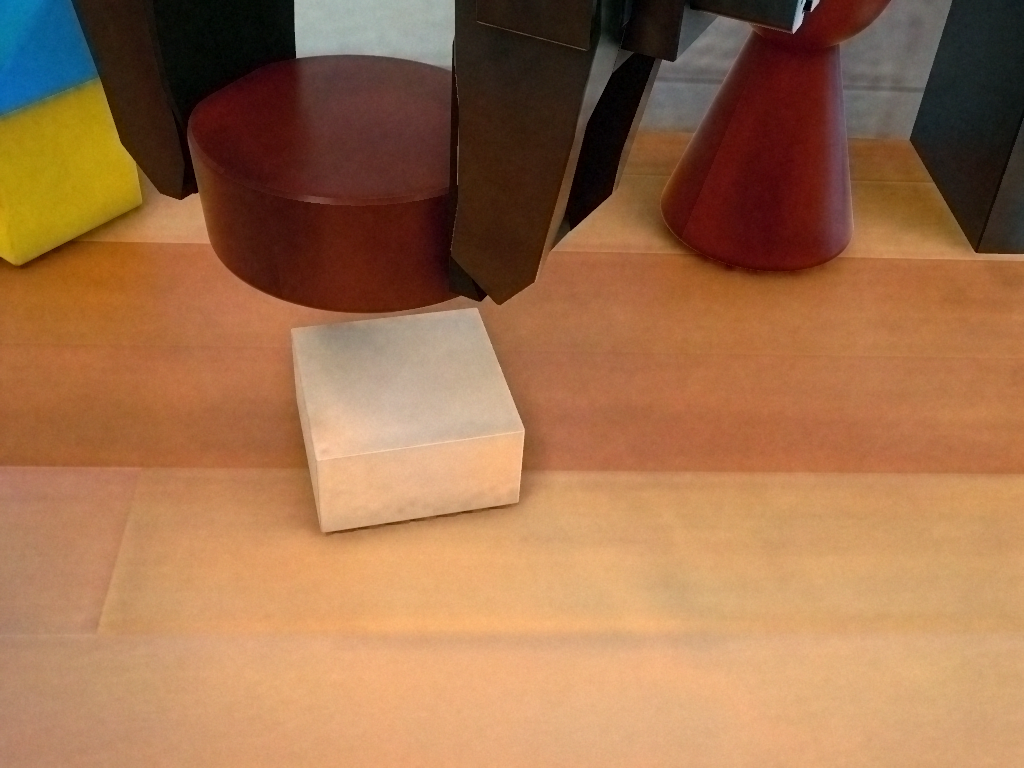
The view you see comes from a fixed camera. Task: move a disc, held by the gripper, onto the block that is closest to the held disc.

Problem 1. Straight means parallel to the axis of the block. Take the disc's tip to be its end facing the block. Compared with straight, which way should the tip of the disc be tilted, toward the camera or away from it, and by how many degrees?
Away from the camera, 2.2°
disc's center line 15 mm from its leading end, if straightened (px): x=363, y=126
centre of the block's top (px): x=403, y=376
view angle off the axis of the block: 49.4 degrees
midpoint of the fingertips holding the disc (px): x=369, y=213
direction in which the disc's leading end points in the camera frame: [-0.07, 0.78, 0.62]
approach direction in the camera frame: [-0.06, 0.76, 0.65]
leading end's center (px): x=366, y=229
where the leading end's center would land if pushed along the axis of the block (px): x=370, y=378
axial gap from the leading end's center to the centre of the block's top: 25.7 mm
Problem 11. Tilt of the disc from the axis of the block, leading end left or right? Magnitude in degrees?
left, 0.8 degrees
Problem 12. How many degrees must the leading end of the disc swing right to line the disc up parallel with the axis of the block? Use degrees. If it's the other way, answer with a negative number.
+0.8
